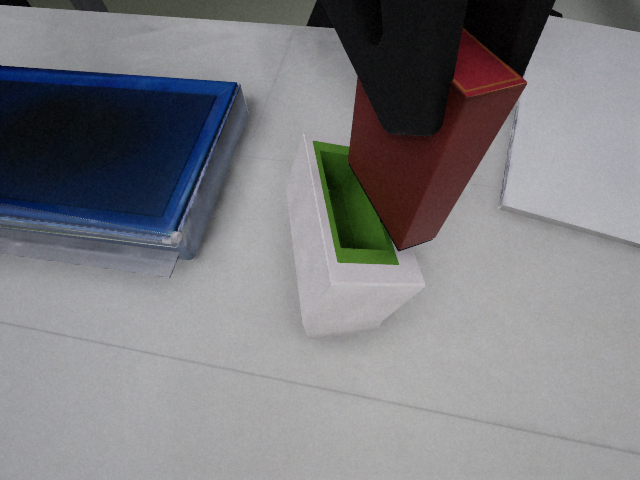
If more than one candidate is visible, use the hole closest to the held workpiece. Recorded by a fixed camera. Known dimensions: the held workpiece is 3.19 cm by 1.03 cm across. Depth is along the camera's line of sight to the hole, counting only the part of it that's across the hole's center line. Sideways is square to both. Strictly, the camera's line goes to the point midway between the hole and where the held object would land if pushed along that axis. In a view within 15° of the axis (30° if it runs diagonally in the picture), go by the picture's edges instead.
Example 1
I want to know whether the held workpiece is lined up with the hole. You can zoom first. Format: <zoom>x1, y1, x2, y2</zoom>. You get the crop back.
<zoom>290, 120, 510, 340</zoom>
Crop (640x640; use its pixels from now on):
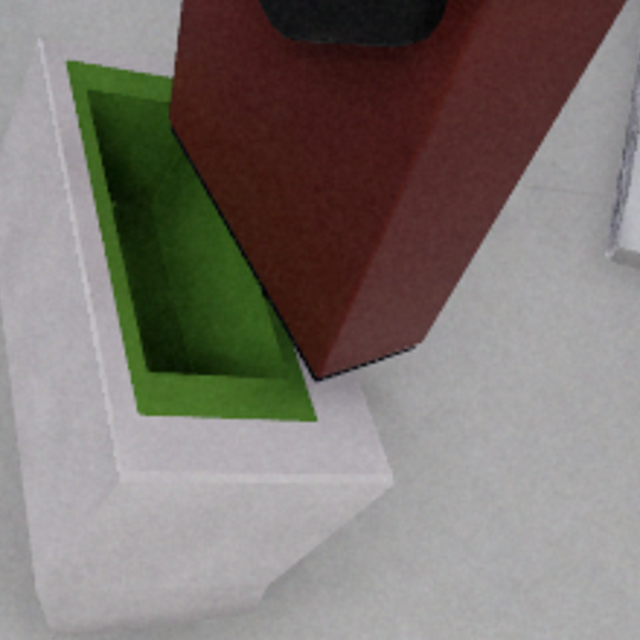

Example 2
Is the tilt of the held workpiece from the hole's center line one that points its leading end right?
yes

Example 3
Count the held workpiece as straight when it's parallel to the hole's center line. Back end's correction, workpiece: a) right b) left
a
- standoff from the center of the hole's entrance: 4.7 mm

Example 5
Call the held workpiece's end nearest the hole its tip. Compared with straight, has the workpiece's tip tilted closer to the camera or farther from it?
Farther from the camera.

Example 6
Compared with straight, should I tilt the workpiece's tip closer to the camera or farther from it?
Closer to the camera.
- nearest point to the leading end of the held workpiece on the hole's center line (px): [198, 189]
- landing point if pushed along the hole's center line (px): [260, 262]

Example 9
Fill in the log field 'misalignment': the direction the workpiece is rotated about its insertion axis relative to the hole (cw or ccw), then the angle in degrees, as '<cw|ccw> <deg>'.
ccw 12

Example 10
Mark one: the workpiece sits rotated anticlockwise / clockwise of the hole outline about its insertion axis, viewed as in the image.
anticlockwise
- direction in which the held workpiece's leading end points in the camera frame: [-0.01, 0.52, 0.86]
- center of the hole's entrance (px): [179, 222]
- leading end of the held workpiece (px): [283, 231]
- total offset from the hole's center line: 8.9 mm
